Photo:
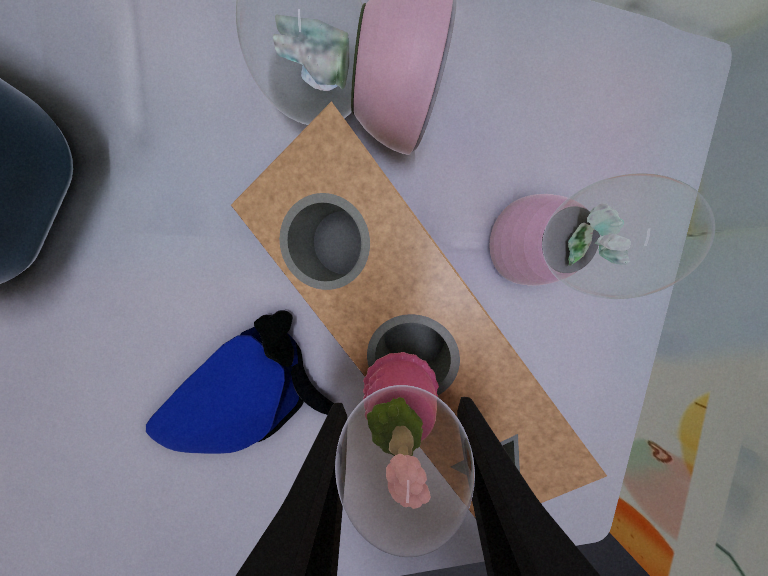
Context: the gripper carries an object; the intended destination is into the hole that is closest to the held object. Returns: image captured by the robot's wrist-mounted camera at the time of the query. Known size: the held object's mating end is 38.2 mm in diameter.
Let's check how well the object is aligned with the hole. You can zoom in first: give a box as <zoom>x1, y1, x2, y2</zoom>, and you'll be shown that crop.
<zoom>250, 246, 580, 576</zoom>
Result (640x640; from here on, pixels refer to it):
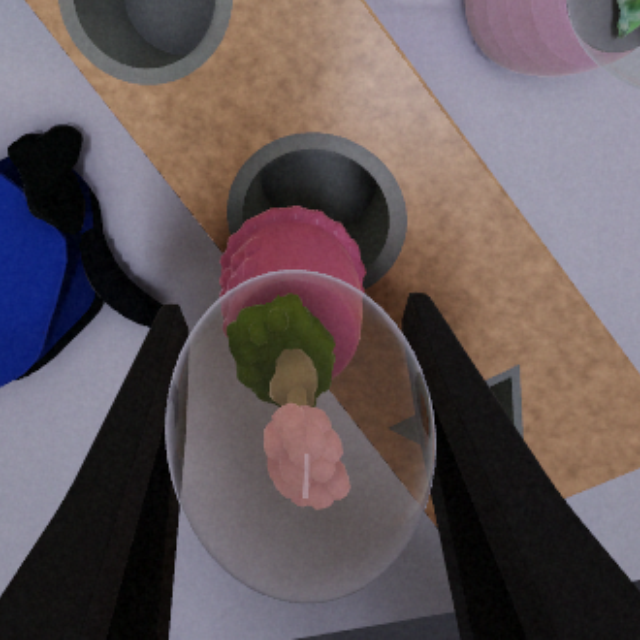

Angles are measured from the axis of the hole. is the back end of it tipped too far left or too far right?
right

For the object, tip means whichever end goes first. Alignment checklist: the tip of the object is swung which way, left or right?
left

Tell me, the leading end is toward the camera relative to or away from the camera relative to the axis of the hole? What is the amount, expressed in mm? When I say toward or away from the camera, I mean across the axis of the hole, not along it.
away, 13 mm

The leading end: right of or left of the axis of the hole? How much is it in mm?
left, 4 mm

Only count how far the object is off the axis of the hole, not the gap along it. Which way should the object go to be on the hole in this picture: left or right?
right

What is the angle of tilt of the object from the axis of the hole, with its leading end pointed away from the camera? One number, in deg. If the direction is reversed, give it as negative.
+1
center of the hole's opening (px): (314, 218)
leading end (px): (291, 270)
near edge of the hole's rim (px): (322, 149)
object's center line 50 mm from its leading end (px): (299, 447)
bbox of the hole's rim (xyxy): [243, 149, 389, 285]
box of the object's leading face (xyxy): [221, 203, 362, 333]
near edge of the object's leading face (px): (299, 203)
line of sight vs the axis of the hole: 26 deg
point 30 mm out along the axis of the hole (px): (308, 286)
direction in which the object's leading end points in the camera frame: [0.04, -0.17, 0.99]
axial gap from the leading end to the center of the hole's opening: 4 mm
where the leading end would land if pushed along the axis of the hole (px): (292, 261)
